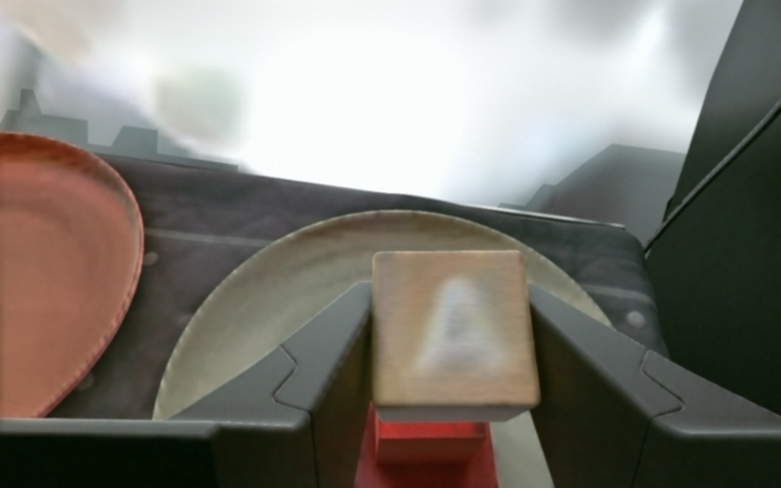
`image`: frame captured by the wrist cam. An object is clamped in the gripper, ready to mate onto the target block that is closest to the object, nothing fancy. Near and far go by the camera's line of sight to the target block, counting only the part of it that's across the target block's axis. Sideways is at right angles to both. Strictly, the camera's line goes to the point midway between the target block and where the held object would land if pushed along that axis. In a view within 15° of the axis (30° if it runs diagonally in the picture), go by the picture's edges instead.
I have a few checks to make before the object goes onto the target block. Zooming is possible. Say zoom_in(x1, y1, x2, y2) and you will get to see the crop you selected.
zoom_in(330, 158, 660, 488)
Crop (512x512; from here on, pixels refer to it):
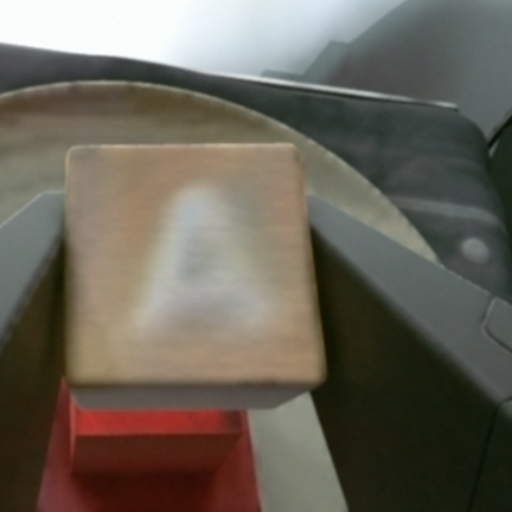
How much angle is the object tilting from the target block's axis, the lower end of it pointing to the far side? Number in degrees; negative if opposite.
13
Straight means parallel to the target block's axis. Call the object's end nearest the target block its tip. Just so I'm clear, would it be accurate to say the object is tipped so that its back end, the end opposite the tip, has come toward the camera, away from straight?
Yes
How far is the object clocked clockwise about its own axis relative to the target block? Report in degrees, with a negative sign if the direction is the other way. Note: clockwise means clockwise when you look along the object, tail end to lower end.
1
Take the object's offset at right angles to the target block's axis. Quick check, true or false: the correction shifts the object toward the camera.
False
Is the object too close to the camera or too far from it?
Too close
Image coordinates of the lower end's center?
(172, 308)
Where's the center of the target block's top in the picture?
(153, 351)
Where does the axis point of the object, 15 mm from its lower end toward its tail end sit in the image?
(179, 284)
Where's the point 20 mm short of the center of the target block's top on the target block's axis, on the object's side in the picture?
(168, 306)
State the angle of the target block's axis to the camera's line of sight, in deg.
23
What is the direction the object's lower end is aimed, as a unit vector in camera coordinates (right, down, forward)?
[0.02, 0.42, 0.91]
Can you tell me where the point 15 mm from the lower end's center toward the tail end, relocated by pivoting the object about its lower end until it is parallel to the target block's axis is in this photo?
(187, 262)
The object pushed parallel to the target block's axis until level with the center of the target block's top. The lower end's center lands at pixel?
(148, 379)
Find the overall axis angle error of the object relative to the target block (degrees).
13
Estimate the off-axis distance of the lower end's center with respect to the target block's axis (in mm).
5.4
